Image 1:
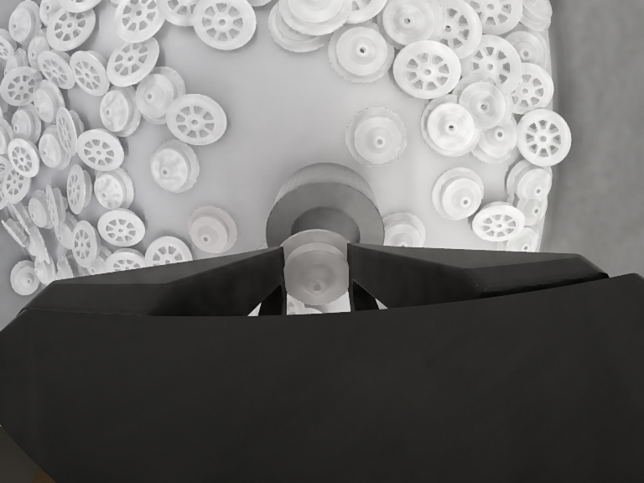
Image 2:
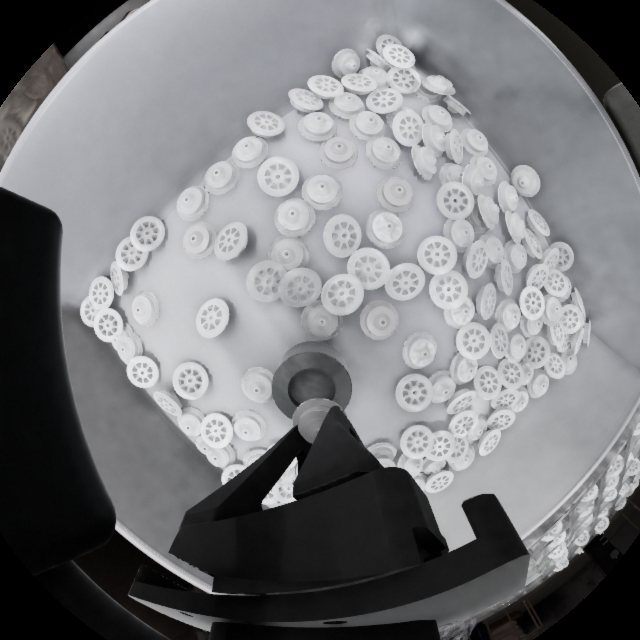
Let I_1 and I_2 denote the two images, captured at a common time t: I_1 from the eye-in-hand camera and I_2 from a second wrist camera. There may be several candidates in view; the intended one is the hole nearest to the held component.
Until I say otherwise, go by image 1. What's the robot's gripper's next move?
Swing the held component's rear end 3.5° to the left, pivoting on its leading end. Shift the held component 2.5 mm to the right and 5.9 mm further from the camera. Then push it straight in.
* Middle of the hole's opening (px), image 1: (324, 238)
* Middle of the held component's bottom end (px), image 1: (316, 266)
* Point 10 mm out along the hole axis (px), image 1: (324, 251)
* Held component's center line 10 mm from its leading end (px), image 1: (317, 284)
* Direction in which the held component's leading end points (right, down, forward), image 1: [-0.03, -0.48, 0.88]
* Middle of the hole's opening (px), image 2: (311, 390)
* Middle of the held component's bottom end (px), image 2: (319, 420)
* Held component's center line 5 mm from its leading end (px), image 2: (319, 426)
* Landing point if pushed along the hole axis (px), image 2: (319, 396)
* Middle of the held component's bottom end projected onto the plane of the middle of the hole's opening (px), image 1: (319, 225)
